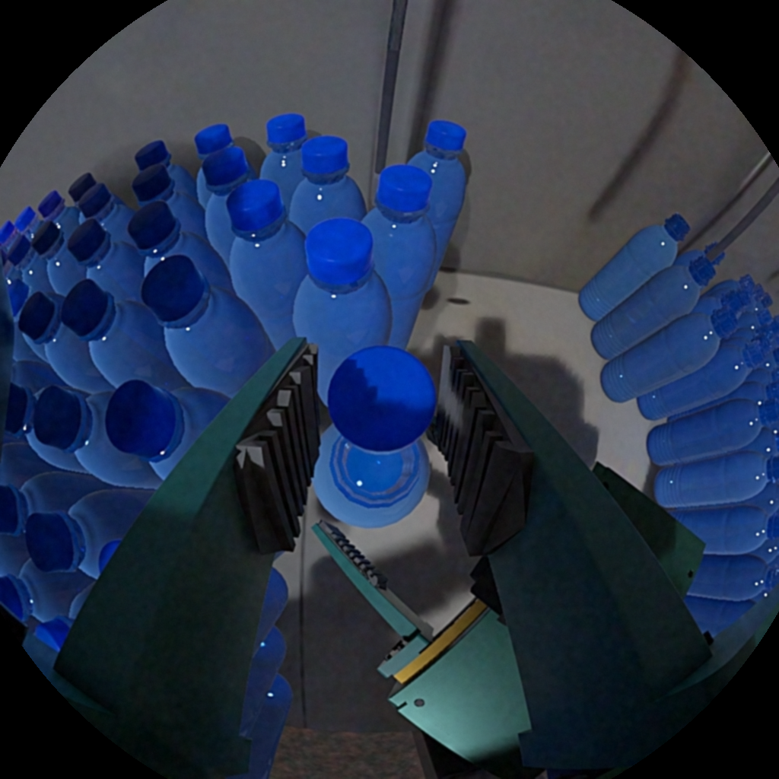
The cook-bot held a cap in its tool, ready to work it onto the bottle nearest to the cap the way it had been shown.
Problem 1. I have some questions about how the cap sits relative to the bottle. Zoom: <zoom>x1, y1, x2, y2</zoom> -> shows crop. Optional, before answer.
<zoom>140, 250, 470, 580</zoom>
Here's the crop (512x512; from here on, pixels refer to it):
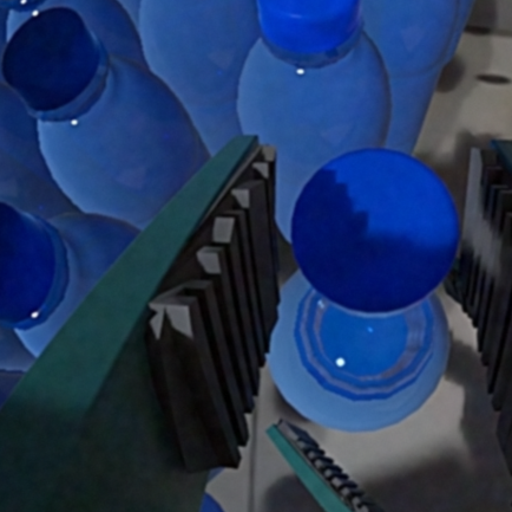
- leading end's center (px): (374, 241)
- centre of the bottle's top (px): (370, 324)
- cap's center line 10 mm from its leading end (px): (375, 230)
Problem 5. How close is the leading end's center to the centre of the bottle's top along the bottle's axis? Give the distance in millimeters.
Can't tell exactly when looking along the axis: probably 0 to 7 mm. A look from the side would settle it.
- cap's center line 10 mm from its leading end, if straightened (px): (379, 226)
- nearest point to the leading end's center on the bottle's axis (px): (371, 323)
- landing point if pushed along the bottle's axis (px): (373, 243)
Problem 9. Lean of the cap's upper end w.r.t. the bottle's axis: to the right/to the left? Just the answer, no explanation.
left
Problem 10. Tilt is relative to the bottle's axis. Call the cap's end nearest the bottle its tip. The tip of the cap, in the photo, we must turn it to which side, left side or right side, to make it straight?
left
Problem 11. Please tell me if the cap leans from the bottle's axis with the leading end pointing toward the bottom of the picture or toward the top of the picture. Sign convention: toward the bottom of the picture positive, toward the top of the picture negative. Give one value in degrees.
-4
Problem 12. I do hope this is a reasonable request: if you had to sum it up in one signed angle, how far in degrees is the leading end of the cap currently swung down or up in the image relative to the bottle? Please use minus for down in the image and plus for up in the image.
+4°
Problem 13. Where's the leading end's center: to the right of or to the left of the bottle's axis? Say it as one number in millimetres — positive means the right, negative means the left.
1
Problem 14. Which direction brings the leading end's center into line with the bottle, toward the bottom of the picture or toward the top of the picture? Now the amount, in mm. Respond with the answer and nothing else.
down, 15 mm
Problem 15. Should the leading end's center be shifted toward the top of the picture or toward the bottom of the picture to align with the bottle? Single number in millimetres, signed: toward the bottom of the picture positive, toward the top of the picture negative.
15
